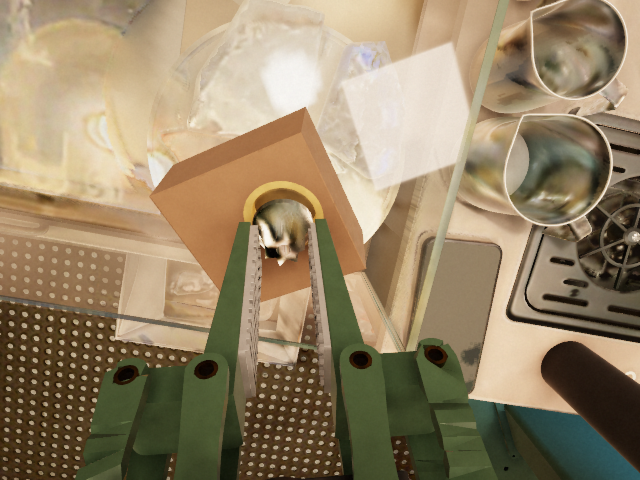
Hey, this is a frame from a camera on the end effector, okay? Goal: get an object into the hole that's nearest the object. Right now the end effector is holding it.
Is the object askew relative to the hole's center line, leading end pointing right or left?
left
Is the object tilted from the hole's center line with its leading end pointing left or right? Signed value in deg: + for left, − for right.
7
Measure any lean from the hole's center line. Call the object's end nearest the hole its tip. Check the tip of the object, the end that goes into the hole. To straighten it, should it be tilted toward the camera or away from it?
Away from it
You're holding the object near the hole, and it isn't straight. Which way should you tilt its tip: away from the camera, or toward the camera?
away
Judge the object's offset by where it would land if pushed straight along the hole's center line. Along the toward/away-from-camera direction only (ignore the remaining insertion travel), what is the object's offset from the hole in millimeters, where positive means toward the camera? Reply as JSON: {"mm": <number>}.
{"mm": -2}
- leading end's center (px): [283, 224]
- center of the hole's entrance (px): [283, 217]
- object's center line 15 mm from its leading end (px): [283, 245]
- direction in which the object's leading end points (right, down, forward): [-0.08, -0.62, 0.78]
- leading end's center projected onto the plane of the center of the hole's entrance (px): [283, 220]
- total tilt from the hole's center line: 8°
